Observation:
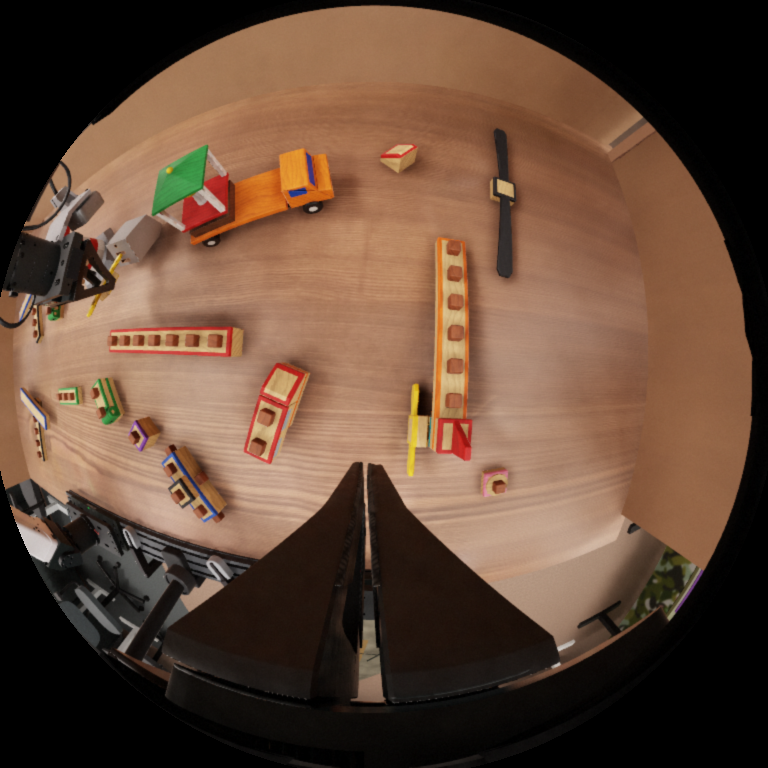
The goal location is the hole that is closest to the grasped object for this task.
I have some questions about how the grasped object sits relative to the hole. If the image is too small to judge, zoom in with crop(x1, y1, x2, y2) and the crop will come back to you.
crop(70, 220, 170, 320)
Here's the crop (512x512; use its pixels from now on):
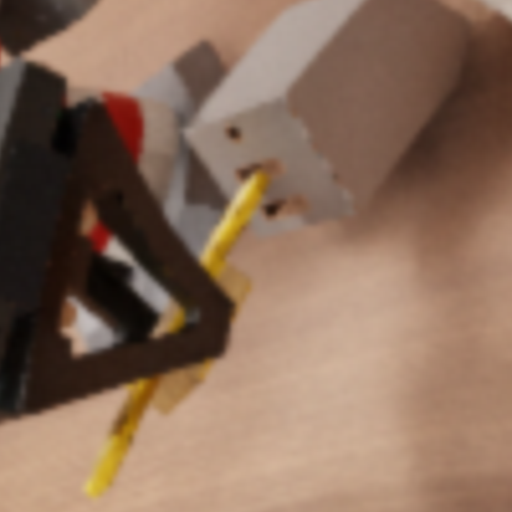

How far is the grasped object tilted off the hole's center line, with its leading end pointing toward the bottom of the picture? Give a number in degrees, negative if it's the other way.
-4

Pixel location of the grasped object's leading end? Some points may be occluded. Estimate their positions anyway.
[258, 182]

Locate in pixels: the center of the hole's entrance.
[259, 171]

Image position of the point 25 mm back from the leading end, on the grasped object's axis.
[215, 254]

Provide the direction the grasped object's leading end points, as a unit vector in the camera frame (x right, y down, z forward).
[0.02, -0.94, 0.34]

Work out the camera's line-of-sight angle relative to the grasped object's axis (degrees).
59

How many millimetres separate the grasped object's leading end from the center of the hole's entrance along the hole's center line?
2.8 mm

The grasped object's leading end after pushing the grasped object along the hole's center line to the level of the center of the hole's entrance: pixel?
[263, 174]

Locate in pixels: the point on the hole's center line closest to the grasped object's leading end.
[254, 179]

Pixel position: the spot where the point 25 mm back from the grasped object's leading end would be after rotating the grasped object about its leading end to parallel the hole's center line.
[209, 250]
